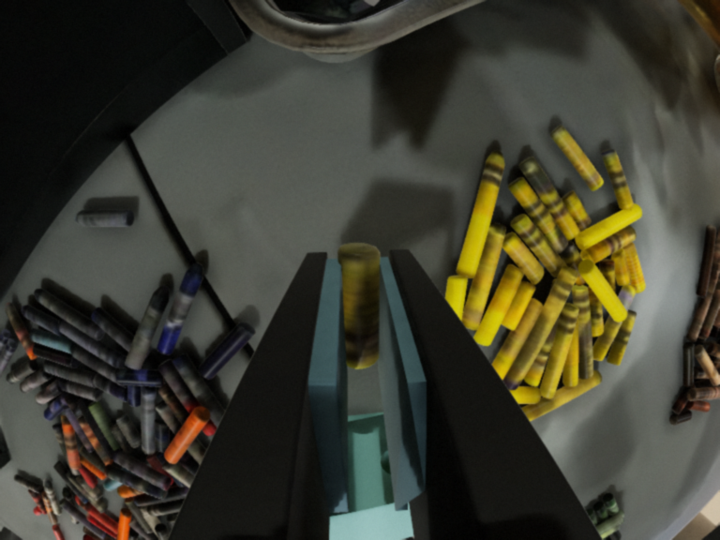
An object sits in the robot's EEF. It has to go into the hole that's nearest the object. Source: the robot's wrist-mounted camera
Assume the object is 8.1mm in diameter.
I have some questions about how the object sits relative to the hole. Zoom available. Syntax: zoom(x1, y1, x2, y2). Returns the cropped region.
zoom(260, 210, 590, 540)
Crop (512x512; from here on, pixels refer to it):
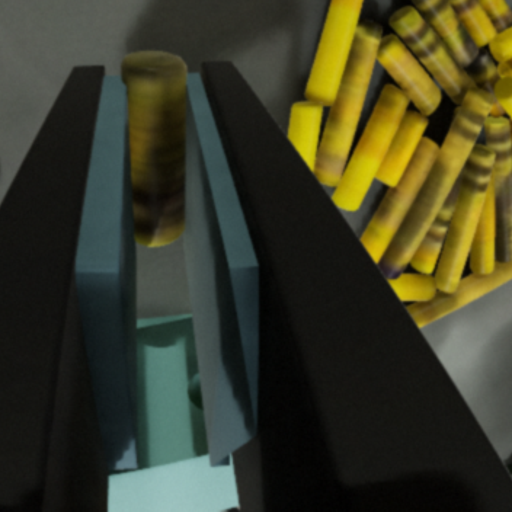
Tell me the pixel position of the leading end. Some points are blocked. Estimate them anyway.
[157, 235]
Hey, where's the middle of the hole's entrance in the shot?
[215, 389]
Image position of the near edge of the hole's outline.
[216, 412]
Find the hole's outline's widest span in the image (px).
57 px
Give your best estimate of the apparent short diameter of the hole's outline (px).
44 px
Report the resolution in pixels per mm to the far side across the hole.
4.6
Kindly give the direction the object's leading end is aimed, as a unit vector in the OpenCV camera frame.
[0.01, 0.92, 0.38]
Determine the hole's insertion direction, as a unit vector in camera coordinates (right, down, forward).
[0.05, 0.92, 0.40]
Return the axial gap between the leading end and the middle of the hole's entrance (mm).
29.2 mm
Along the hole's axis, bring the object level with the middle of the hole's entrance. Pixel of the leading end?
[164, 358]
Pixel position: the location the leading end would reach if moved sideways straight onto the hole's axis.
[221, 267]
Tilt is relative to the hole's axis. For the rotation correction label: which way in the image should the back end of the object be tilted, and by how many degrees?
Left, 2°
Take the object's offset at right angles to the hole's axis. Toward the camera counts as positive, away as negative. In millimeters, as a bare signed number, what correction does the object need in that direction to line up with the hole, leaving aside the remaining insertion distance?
7.3
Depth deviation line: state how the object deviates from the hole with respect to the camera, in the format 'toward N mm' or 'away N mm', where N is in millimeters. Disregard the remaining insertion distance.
away 7.3 mm
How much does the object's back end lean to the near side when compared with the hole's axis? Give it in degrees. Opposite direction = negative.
-1
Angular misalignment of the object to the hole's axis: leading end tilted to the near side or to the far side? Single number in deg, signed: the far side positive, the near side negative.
-1
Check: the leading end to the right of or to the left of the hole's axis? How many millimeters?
left, 8.8 mm
